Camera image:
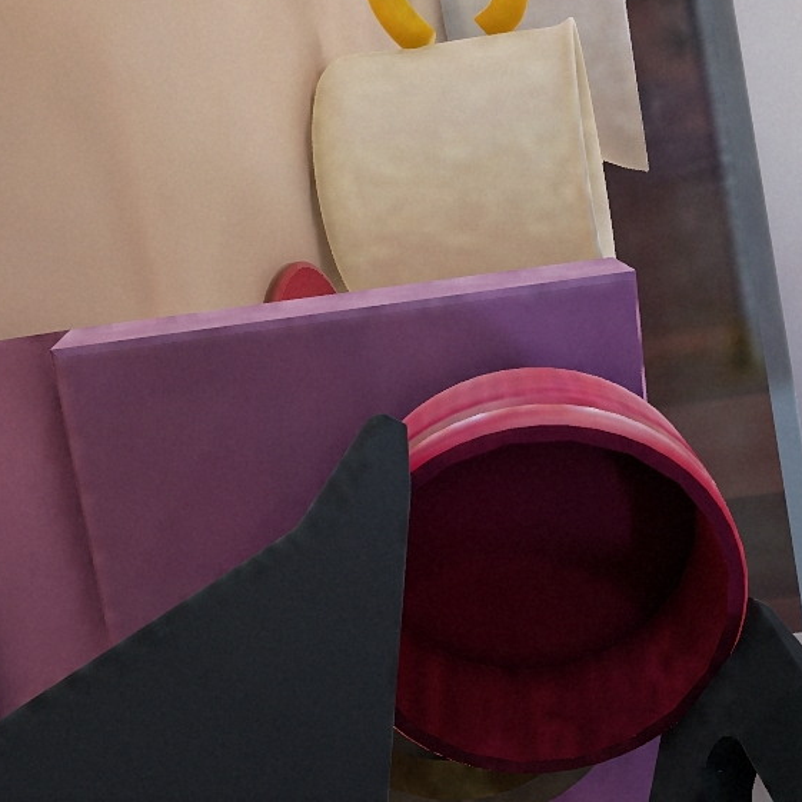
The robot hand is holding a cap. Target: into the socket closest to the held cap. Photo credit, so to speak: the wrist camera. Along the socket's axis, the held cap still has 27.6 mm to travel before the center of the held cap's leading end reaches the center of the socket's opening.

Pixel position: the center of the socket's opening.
[467, 665]
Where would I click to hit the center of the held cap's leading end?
[530, 521]
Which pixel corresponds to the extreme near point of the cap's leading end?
[479, 370]
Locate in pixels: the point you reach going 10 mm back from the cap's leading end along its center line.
[537, 568]
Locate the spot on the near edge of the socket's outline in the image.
[420, 533]
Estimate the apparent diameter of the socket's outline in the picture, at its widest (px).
302
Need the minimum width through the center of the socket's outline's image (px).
270
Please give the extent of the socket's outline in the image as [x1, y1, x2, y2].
[315, 524, 612, 799]
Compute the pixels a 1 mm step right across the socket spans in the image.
7.1
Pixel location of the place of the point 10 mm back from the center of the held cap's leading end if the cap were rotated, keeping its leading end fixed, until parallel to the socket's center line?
[546, 555]
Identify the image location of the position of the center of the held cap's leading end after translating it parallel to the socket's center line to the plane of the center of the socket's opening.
[496, 450]
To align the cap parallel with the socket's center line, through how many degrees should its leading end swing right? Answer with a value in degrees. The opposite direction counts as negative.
-7
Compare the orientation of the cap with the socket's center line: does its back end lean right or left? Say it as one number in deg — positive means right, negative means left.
-7
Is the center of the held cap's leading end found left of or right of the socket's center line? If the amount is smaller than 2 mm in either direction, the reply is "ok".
right
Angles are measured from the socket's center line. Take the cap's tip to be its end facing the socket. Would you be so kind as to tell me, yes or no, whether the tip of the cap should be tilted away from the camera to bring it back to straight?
Yes
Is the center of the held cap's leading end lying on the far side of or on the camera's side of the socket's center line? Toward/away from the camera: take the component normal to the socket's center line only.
camera's side
